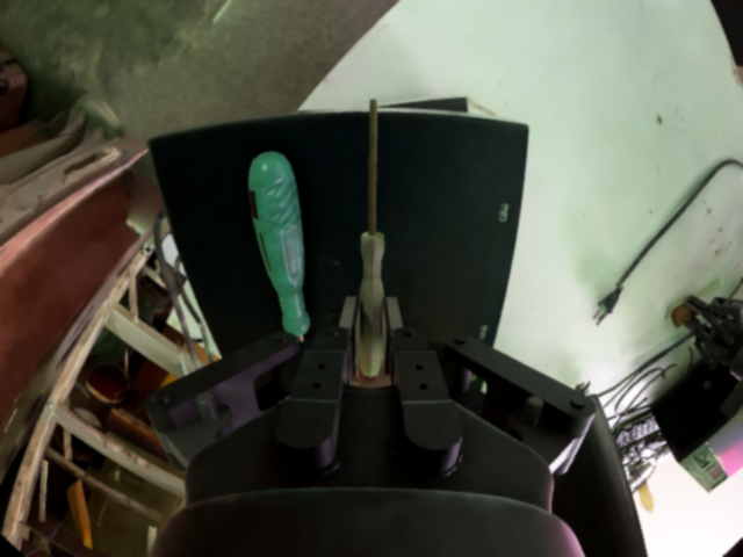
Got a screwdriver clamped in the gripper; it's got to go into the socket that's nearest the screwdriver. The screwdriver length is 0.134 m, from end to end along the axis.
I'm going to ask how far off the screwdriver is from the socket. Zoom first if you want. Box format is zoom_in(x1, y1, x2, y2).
zoom_in(320, 290, 440, 410)
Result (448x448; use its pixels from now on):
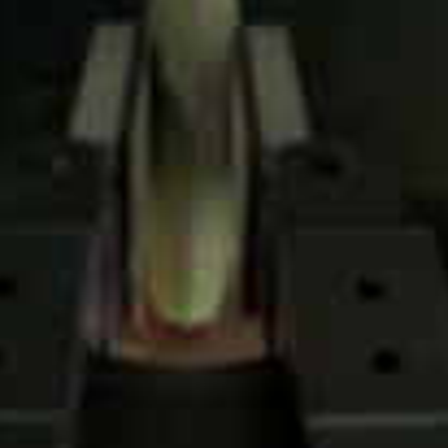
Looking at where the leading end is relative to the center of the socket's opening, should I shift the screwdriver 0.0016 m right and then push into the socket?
Not yet. That move goes the wrong way. Tilt the screwdriver's rear end 9 degrees closer to the camera, pivoting on its leading end. Shift the screwdriver 0.0016 m left. Then slide it straight in.
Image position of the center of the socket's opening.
(175, 311)
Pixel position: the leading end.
(186, 301)
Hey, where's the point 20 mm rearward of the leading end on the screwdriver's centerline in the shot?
(187, 189)
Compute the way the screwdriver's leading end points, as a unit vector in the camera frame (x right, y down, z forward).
[-0.01, 0.91, 0.41]
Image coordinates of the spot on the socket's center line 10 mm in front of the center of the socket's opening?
(175, 266)
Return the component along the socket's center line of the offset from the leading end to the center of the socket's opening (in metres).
0.0029
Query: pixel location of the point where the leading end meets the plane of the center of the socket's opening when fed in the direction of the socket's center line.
(186, 313)
